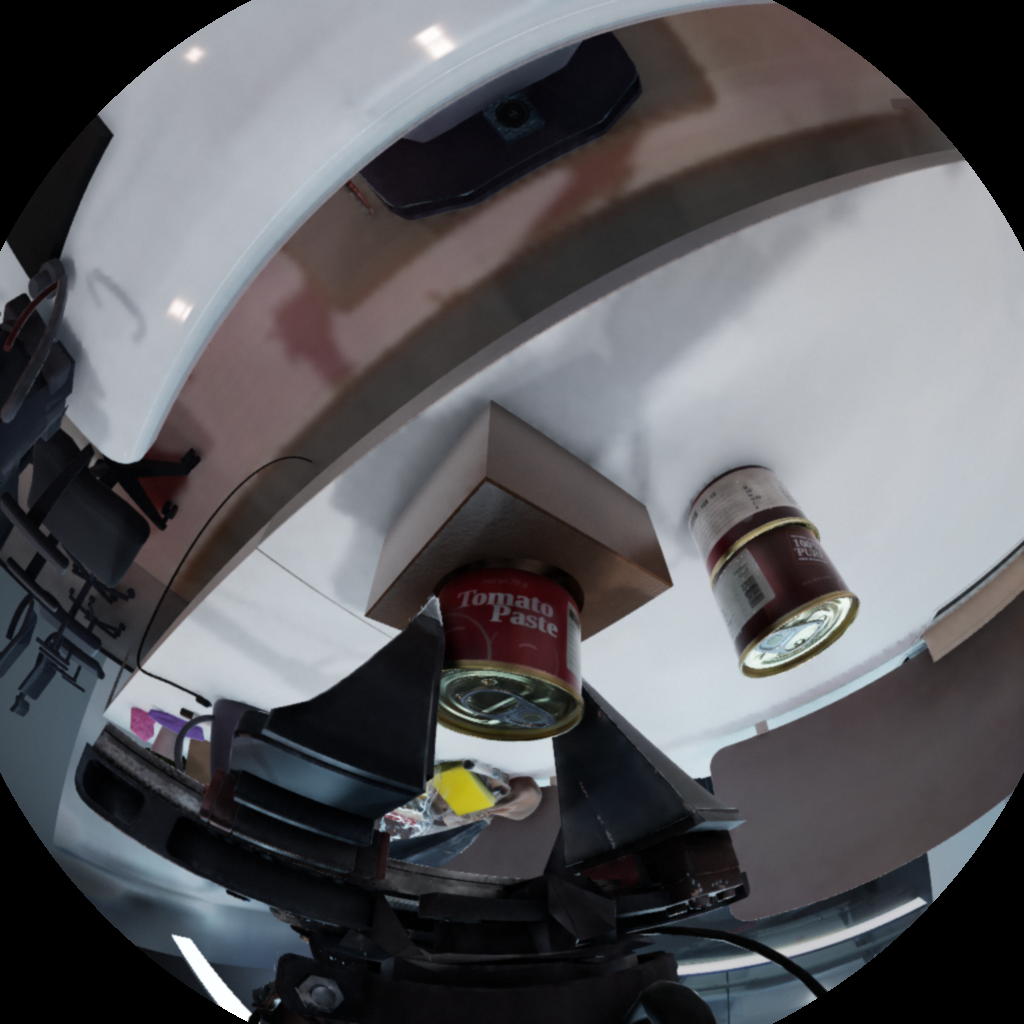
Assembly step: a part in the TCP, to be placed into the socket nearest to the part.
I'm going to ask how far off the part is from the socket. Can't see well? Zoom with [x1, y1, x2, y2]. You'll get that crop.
[370, 500, 650, 780]
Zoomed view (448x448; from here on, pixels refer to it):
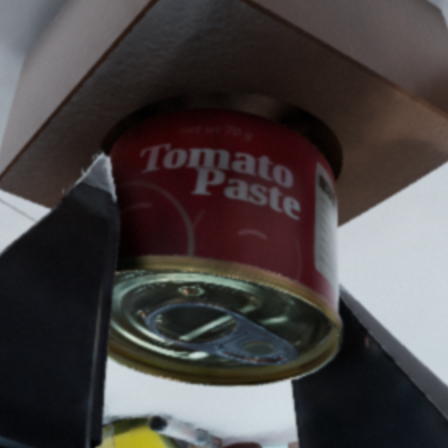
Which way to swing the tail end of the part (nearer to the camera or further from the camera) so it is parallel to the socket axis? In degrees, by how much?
further, 6 degrees
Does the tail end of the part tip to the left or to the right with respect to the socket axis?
left
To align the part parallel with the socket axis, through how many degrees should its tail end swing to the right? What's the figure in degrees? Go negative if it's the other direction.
6
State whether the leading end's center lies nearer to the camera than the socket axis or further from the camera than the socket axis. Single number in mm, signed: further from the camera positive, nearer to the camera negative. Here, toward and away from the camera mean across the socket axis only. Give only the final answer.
-0.2
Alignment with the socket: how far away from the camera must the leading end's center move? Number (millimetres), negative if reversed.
0.2
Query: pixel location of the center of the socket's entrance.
(220, 171)
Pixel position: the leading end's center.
(220, 185)
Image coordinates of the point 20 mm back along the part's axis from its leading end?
(210, 259)
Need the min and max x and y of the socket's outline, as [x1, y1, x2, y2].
[97, 92, 343, 228]
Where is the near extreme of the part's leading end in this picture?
(220, 104)
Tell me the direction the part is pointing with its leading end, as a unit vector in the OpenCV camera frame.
[0.09, -0.60, 0.79]
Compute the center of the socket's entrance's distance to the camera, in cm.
14.8 cm
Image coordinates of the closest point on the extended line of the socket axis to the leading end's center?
(220, 185)
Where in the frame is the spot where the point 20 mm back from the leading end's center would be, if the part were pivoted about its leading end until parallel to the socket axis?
(220, 264)
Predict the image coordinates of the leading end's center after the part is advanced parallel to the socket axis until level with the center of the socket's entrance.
(219, 170)
